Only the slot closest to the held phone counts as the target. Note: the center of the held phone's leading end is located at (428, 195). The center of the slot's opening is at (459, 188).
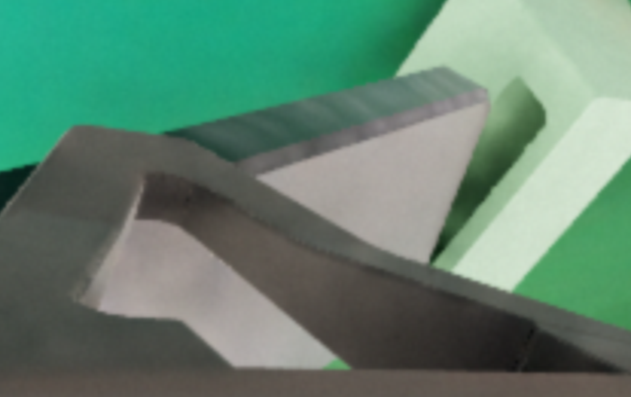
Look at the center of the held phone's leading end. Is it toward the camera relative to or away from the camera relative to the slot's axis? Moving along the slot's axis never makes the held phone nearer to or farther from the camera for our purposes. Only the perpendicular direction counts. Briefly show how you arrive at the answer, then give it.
Leading end at (428, 195), slot at (459, 188)
Gap along the axis ≈ 12.7 mm
Pushed straight in, it lands at (471, 195)
Its miss has a component of 12.0 px toward the camera
Scale that way ≈ 3.61 px/mm
Offset = 12.0 / 3.61 = 3.3 mm
So: toward
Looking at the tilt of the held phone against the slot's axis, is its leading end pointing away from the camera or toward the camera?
away
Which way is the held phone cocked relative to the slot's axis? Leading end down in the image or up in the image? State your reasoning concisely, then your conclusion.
Leading end at (428, 195)
50 mm back along its center line: (274, 265)
If it were straight, that would be at (211, 193)
The difference has a component of 69.5 px down in the image
At about 6.33 px/mm, that's 69.5 / 6.33 = 11.0 mm
Its rear end leans asin(11.0 / 50) = 13° that way, so its leading end points up in the image
So: up
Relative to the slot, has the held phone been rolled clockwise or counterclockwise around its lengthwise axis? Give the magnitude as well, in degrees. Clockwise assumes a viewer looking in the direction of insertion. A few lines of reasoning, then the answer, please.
Across its leading end, its midline runs from (404, 181) to (452, 209)
Matched to the slot, that would run from (408, 175) to (448, 215)
So it's rolled about 16° counterclockwise
So: counterclockwise, 16°
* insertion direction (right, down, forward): [0.62, -0.04, 0.78]
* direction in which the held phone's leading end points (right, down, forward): [0.40, -0.26, 0.88]
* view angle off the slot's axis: 42°
